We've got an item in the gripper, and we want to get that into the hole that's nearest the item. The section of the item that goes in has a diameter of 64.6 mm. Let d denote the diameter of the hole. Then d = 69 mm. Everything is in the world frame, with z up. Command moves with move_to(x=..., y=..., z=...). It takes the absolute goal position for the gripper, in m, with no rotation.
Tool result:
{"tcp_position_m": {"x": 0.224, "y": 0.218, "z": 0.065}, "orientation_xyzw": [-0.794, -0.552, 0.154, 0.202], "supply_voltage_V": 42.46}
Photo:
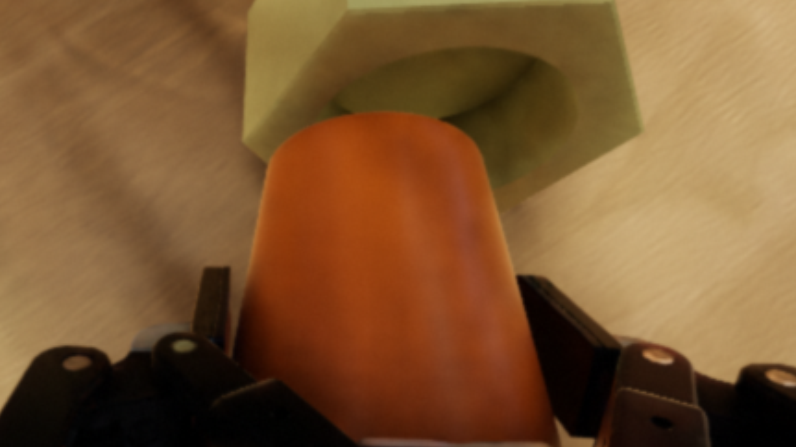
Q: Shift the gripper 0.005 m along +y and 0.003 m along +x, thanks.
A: move_to(x=0.227, y=0.223, z=0.065)
